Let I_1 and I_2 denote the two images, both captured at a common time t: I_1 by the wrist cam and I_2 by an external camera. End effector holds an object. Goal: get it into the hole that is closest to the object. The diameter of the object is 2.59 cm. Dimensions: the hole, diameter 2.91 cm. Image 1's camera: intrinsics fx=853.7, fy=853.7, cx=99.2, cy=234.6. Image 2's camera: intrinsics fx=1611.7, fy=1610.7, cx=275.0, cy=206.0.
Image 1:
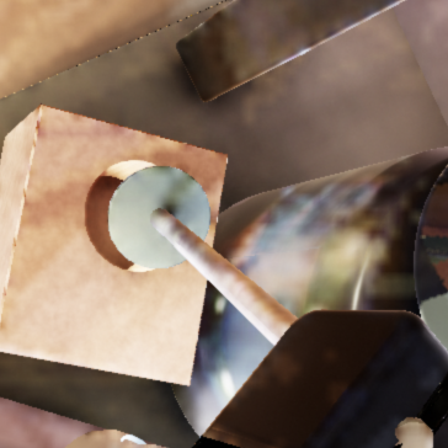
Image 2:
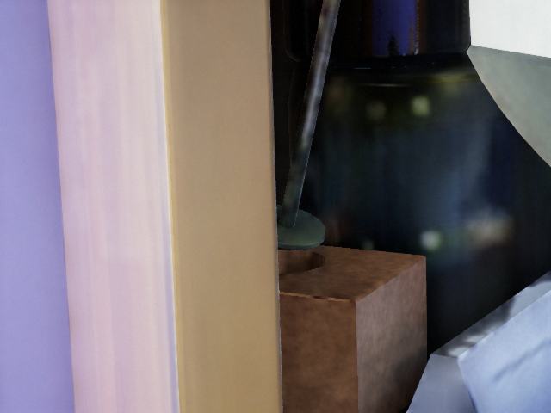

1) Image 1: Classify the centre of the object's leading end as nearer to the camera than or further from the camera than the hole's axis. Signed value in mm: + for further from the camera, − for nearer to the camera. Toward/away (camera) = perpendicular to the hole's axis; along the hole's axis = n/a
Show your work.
Image 1: leading end at (158, 217), hole at (137, 215)
Image 2: leading end at (285, 229), hole at (281, 261)
Let g be the gap along the axis, d the offset away from image 1's camera, and s the offset downward in image 1
s ≈ 1.7 mm
In image 1 it looks 4.9 mm out along the axis: 0.36 g + 0.93 d - 0.01 s = 4.9
In image 2 it looks 10.1 mm out along the axis: 0.96 g + 0.27 d - 0.01 s = 10.1
Solving: g = 10.2 mm, d = 1.4 mm
=> +1.4
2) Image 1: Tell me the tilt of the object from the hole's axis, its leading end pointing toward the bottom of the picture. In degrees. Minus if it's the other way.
-12
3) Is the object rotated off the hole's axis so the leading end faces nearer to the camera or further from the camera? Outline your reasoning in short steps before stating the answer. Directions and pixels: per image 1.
Leading end at (158, 217)
50 mm back along its center line: (207, 261)
If it were straight, that would be at (254, 191)
The difference has a component of 57.1 px nearer to the camera
At about 4.66 px/mm, that's 57.1 / 4.66 = 12.3 mm
Its rear end leans asin(12.3 / 50) = 14° that way, so its leading end points further from the camera
=> Further
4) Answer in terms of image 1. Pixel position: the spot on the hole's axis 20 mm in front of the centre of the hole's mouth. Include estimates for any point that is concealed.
(167, 207)
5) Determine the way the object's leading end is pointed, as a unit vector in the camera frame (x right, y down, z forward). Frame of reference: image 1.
[-0.12, -0.19, 0.97]
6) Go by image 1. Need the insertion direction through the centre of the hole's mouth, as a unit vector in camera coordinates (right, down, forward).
[-0.31, 0.08, 0.95]
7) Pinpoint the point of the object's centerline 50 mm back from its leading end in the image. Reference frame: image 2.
(314, 89)
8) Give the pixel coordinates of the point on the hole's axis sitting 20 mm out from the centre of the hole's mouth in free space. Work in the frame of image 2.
(279, 201)
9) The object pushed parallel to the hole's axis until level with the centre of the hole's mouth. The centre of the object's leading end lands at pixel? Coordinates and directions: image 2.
(286, 260)
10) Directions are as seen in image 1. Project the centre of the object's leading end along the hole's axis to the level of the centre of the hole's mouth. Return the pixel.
(143, 220)
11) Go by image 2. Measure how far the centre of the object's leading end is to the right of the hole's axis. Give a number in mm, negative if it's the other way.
+1.7
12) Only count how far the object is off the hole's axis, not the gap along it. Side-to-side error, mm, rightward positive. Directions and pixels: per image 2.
1.7 mm
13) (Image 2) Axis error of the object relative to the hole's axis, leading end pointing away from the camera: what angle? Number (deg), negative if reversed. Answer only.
+15
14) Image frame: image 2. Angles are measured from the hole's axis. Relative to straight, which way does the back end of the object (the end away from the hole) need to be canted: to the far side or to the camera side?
Far side
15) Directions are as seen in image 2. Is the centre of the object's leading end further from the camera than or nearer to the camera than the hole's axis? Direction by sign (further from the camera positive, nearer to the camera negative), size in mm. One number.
+1.3
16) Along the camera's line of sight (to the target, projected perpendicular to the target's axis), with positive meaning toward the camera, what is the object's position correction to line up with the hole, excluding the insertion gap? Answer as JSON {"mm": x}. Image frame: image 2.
{"mm": 1.3}
